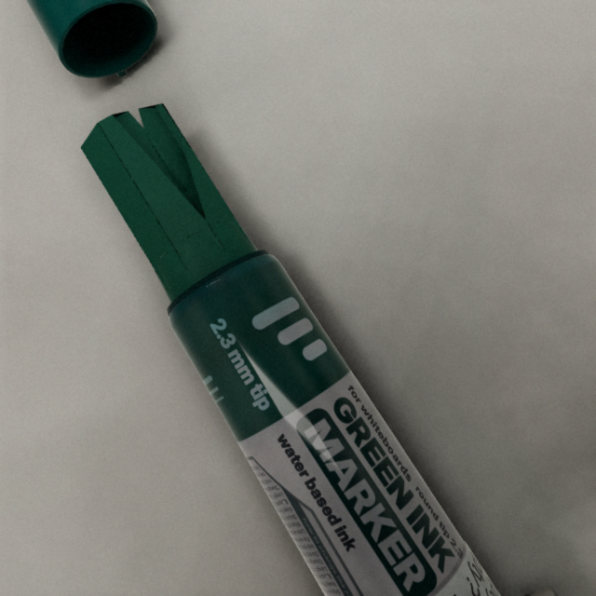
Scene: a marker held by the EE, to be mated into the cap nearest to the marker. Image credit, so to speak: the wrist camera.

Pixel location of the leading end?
[126, 132]

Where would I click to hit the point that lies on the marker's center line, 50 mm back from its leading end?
[290, 398]

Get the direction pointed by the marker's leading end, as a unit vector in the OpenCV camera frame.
[-0.53, -0.84, 0.08]

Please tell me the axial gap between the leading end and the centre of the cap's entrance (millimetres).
18 mm

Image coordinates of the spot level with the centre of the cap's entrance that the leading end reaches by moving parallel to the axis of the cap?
[76, 46]

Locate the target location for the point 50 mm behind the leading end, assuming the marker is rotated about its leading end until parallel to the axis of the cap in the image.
[284, 402]

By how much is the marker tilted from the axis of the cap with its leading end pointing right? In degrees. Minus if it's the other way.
-1

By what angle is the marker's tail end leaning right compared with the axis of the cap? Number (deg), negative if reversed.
+1

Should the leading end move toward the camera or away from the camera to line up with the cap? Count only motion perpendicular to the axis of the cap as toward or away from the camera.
away

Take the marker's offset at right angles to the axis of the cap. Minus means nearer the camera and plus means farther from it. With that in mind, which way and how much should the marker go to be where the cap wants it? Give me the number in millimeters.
+3 mm

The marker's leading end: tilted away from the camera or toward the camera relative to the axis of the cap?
toward

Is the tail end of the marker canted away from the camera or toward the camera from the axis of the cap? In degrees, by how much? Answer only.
away, 3°
